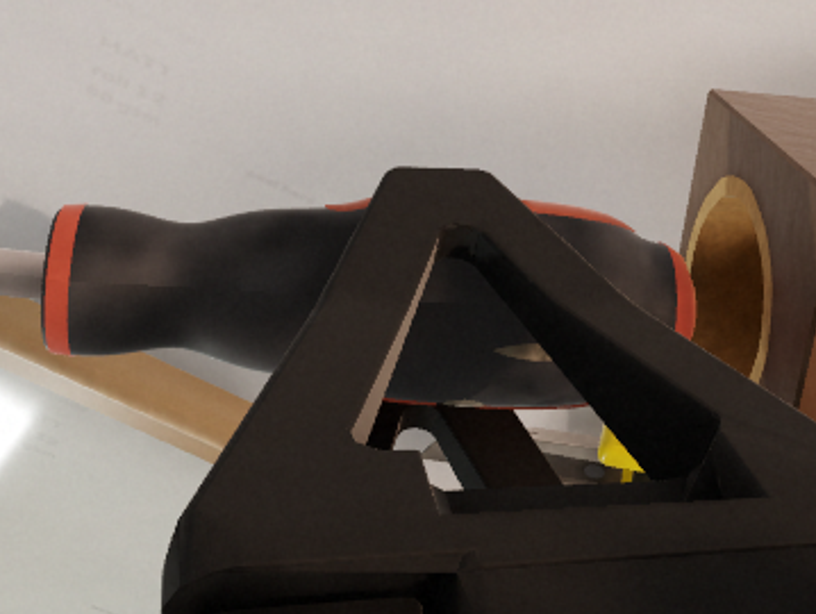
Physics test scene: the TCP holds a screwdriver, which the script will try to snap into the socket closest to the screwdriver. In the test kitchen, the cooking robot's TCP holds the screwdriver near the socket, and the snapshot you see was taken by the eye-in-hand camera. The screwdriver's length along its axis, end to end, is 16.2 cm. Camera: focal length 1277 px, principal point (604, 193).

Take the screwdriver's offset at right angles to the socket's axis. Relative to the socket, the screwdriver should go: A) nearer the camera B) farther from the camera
B
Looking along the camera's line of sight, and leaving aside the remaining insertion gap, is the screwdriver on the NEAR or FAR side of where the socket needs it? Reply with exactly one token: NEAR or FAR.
NEAR
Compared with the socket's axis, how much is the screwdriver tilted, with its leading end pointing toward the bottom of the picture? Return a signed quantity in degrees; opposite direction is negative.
2
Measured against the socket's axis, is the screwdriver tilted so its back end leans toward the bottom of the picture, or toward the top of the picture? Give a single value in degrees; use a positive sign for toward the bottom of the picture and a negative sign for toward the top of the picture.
-2
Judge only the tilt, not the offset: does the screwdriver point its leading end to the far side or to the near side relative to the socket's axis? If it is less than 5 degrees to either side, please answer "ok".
ok
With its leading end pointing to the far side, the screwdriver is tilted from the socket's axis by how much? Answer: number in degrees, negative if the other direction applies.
-1
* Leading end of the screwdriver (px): (688, 315)
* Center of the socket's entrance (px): (722, 301)
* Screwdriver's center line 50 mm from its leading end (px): (337, 288)
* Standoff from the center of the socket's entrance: 6 mm
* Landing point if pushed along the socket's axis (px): (728, 316)
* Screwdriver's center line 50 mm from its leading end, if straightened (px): (337, 301)
